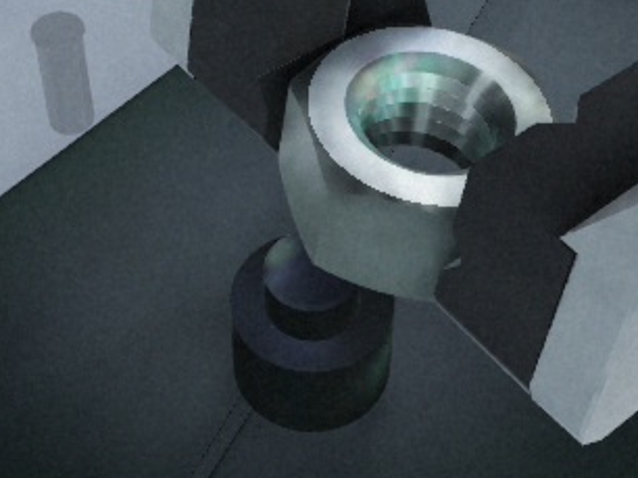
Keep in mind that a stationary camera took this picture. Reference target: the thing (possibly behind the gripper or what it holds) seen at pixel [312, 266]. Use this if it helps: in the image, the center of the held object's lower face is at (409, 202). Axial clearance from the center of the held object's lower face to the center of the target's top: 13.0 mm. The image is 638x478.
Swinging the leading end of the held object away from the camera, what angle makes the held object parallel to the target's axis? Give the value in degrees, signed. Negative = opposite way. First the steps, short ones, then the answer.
Leading end at (409, 202)
10 mm back along its center line: (430, 113)
If it were straight, that would be at (415, 121)
The difference has a component of 9.3 px farther from the camera
At about 10.55 px/mm, that's 9.3 / 10.55 = 0.9 mm
Its tail end leans asin(0.9 / 10) = 5° that way, so its leading end points closer to the camera
Answer: 5

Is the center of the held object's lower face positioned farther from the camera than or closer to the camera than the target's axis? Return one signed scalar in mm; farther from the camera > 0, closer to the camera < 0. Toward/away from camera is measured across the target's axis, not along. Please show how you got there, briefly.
Leading end at (409, 202), target at (312, 266)
Gap along the axis ≈ 13.0 mm
Pushed straight on, it lands at (401, 295)
Its miss has a component of 25.1 px closer to the camera
Scale that way ≈ 10.02 px/mm
Offset = 25.1 / 10.02 = 2.5 mm
Answer: -2.5

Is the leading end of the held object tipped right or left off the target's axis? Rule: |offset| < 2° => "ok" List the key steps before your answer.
Leading end at (409, 202)
10 mm back along its center line: (430, 113)
If it were straight, that would be at (415, 121)
The difference has a component of 14.9 px right
At about 13.64 px/mm, that's 14.9 / 13.64 = 1.1 mm
Its tail end leans asin(1.1 / 10) = 6° that way, so its leading end points left
Answer: Left
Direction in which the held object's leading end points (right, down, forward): [-0.12, 0.73, 0.67]
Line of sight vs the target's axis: 34°
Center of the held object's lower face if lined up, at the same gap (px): (313, 172)
